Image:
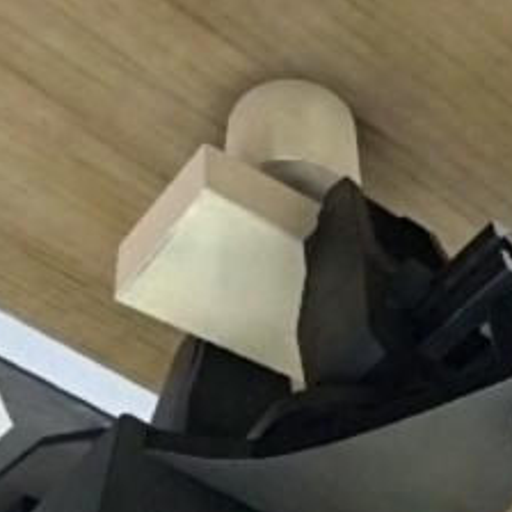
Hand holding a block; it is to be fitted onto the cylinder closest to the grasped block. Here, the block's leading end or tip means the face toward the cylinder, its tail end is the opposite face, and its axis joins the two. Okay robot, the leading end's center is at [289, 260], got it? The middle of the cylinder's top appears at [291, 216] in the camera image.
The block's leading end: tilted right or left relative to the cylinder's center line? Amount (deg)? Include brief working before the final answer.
Leading end at [289, 260]
10 mm back along its center line: [294, 296]
If it were straight, that would be at [288, 297]
The difference has a component of 5.4 px right
At about 5.25 px/mm, that's 5.4 / 5.25 = 1.0 mm
Its tail end leans asin(1.0 / 10) = 6° that way, so its leading end points left
Answer: 6 degrees left
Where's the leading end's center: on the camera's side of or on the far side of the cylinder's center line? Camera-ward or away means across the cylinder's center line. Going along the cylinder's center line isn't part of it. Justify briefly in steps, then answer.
Leading end at [289, 260], cylinder at [291, 216]
Gap along the axis ≈ 6.8 mm
Pushed straight on, it lands at [289, 236]
Its miss has a component of 20.0 px away from the camera
Scale that way ≈ 3.67 px/mm
Offset = 20.0 / 3.67 = 5.4 mm
Answer: far side
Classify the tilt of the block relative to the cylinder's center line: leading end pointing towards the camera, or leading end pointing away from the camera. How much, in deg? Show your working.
Leading end at [289, 260]
10 mm back along its center line: [294, 296]
If it were straight, that would be at [288, 297]
The difference has a component of 0.7 px towards the camera
At about 3.73 px/mm, that's 0.7 / 3.73 = 0.2 mm
Its tail end leans asin(0.2 / 10) = 1° that way, so its leading end points away from the camera
Answer: 1 degree away
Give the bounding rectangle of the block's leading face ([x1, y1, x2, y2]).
[118, 140, 452, 359]
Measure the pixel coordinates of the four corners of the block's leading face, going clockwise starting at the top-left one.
[204, 140], [452, 273], [359, 359], [118, 246]
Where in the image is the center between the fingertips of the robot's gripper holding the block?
[301, 281]
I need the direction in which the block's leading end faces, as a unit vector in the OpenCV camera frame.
[-0.05, -0.51, 0.86]
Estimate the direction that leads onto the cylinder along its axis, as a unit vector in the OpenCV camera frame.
[0.05, -0.53, 0.85]
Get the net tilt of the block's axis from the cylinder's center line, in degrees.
6
